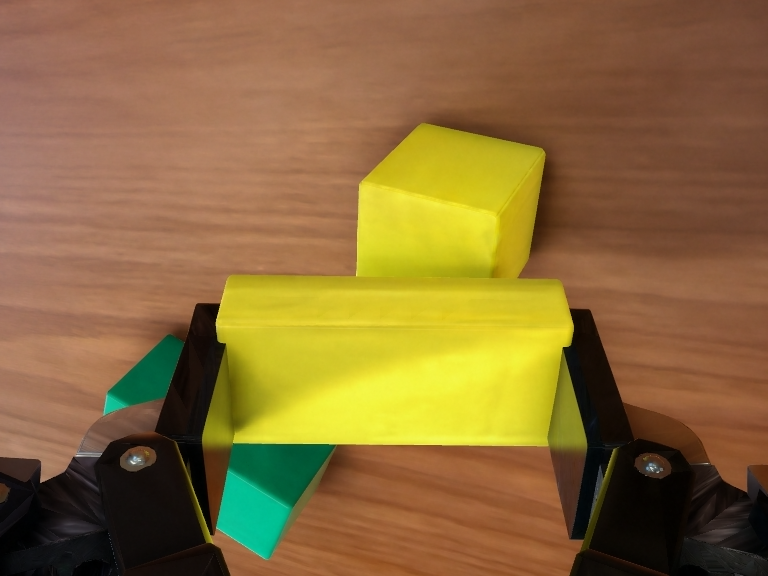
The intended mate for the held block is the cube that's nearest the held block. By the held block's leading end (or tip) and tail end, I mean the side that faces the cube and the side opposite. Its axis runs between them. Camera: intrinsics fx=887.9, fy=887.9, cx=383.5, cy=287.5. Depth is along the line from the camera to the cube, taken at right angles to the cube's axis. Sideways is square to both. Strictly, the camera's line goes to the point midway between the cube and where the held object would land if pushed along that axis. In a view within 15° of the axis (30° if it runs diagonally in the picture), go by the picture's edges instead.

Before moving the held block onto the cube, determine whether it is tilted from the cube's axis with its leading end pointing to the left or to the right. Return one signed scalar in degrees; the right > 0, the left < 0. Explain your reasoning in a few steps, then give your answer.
Leading end at (393, 337)
10 mm back along its center line: (393, 371)
If it were straight, that would be at (370, 368)
The difference has a component of 20.4 px to the right
At about 5.54 px/mm, that's 20.4 / 5.54 = 3.7 mm
Its tail end leans asin(3.7 / 10) = 22° that way, so its leading end points to the left
So: -22
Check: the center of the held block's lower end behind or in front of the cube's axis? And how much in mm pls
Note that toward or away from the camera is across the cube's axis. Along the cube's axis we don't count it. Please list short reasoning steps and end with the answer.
Leading end at (393, 337), cube at (421, 260)
Gap along the axis ≈ 14.0 mm
Pushed straight on, it lands at (421, 297)
Its miss has a component of 30.0 px away from the viewer
Scale that way ≈ 3.87 px/mm
Offset = 30.0 / 3.87 = 7.8 mm
So: Behind, 7.8 mm
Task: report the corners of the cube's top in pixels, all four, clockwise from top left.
(353, 177), (500, 213), (486, 339), (353, 300)
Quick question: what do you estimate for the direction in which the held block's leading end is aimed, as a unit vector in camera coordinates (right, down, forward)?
[0.00, -0.58, 0.82]
